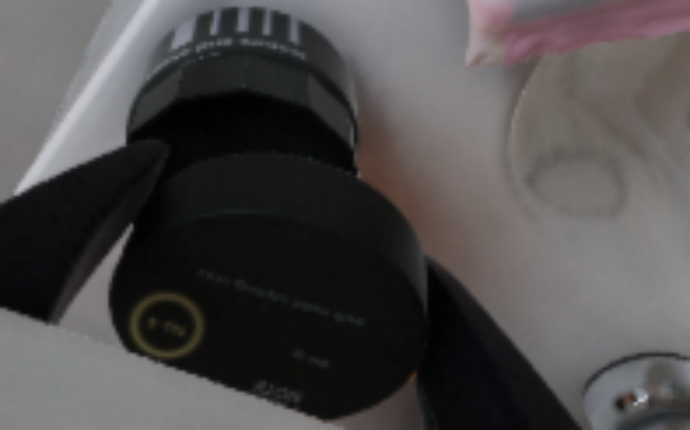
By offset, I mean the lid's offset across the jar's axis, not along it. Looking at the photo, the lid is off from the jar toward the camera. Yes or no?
No

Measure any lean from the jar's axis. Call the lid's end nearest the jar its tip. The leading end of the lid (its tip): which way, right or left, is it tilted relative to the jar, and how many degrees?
Right, 6.6°

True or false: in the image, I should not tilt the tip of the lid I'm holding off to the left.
False

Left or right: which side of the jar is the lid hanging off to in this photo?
right

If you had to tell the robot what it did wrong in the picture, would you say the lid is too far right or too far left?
I'd say it's too far right.

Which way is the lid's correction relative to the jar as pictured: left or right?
Left
